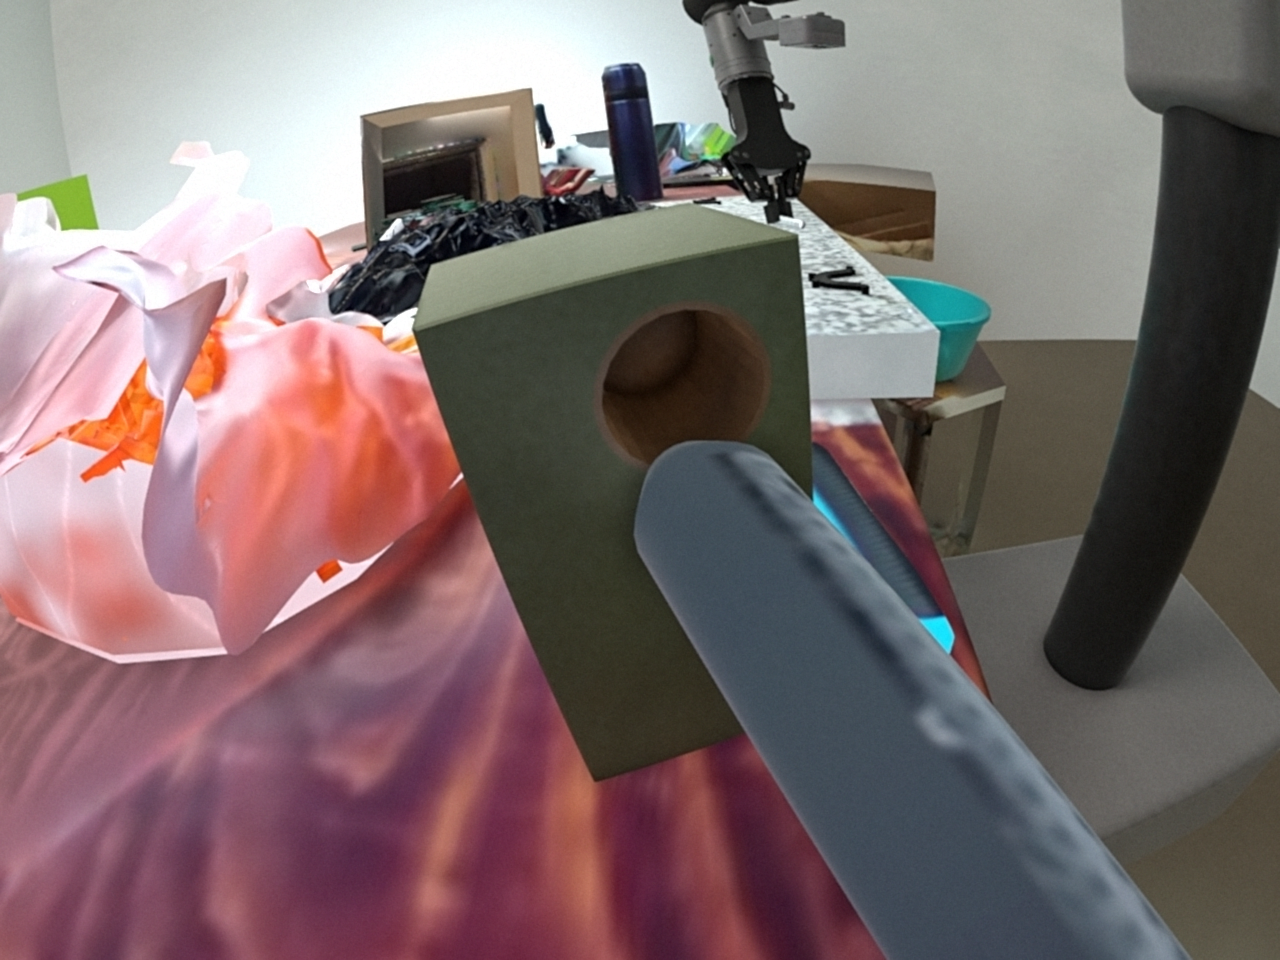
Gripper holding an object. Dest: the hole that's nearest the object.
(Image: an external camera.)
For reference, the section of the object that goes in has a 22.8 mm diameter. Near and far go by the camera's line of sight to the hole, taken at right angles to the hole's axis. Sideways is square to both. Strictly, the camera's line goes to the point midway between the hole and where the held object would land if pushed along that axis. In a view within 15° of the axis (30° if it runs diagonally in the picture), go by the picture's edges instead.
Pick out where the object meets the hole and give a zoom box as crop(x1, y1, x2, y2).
crop(440, 180, 1220, 960)
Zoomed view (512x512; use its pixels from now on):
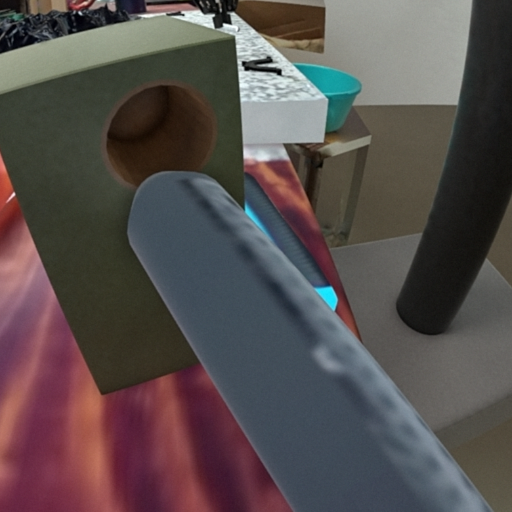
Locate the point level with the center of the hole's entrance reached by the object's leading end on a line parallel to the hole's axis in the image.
(158, 191)
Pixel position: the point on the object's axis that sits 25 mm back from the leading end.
(206, 262)
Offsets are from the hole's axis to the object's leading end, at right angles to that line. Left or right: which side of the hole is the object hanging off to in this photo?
left
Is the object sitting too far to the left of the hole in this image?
Yes
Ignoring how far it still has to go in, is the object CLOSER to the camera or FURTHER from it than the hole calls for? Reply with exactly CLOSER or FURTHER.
FURTHER
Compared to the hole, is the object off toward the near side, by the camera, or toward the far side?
Toward the far side, 10.8 mm.
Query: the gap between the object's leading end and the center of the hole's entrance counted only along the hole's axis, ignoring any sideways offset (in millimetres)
3.3 mm
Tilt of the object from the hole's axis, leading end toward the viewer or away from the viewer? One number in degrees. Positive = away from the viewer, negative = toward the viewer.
+0.4
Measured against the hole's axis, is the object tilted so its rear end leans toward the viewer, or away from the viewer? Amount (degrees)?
Toward, 0.4°
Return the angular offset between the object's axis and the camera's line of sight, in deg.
35.3°
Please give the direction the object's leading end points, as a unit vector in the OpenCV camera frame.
[-0.27, -0.47, 0.84]
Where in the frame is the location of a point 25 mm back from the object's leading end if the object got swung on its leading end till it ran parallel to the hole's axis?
(205, 264)
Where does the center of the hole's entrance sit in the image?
(161, 139)
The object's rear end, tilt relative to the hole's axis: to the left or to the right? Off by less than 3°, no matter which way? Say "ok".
ok
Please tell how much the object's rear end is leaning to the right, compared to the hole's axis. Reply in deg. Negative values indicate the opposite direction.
+1.0
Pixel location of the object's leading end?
(162, 198)
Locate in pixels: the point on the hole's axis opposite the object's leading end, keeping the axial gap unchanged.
(166, 145)
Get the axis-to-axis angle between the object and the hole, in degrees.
1.1°
